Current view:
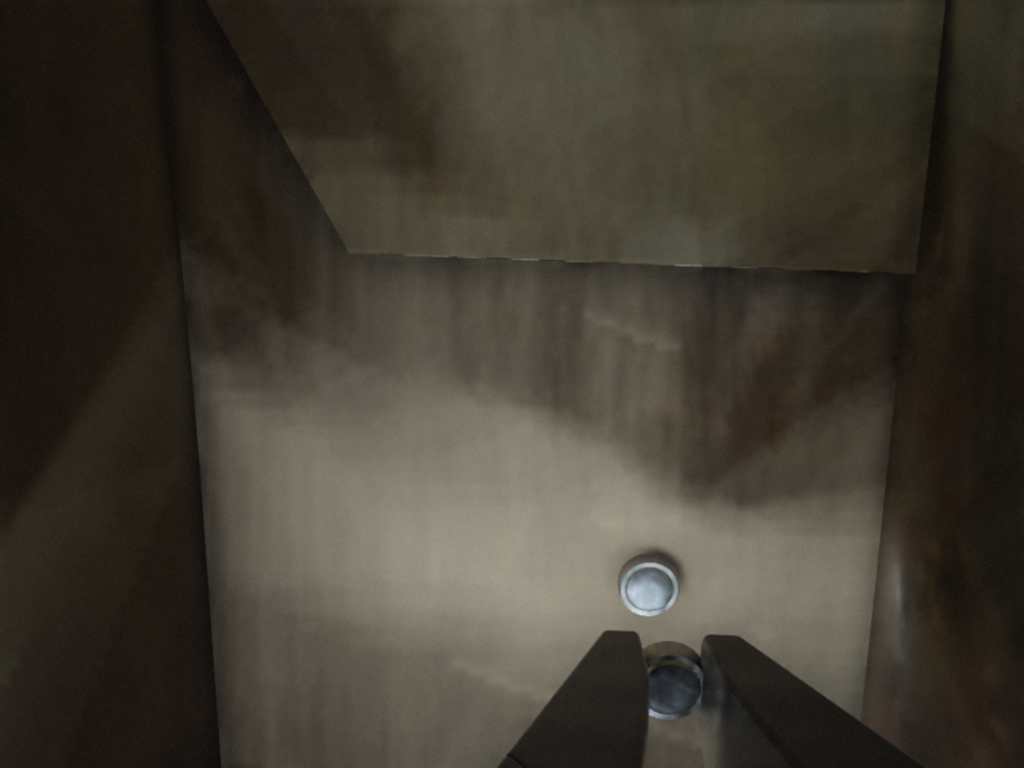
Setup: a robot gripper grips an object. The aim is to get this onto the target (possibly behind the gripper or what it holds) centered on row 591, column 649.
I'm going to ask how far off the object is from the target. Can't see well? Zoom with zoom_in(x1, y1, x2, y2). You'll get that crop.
zoom_in(510, 460, 810, 760)
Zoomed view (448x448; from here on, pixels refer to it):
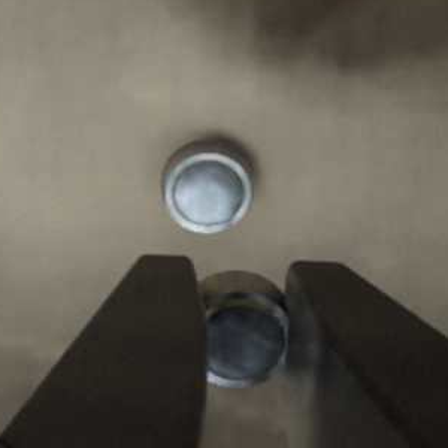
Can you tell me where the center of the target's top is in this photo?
(208, 196)
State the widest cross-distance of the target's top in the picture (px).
90 px
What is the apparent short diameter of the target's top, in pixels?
82 px
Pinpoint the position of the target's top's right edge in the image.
(253, 187)
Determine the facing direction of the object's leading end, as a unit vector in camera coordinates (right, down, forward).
[0.06, -0.24, 0.97]
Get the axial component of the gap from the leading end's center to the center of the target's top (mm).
24.8 mm
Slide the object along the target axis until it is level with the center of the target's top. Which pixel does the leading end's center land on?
(203, 178)
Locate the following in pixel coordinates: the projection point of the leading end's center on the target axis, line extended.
(240, 339)
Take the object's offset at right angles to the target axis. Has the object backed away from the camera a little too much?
No
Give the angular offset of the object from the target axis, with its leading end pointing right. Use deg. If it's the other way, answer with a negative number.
+0.9
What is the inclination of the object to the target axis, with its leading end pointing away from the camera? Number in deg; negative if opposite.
-0.7
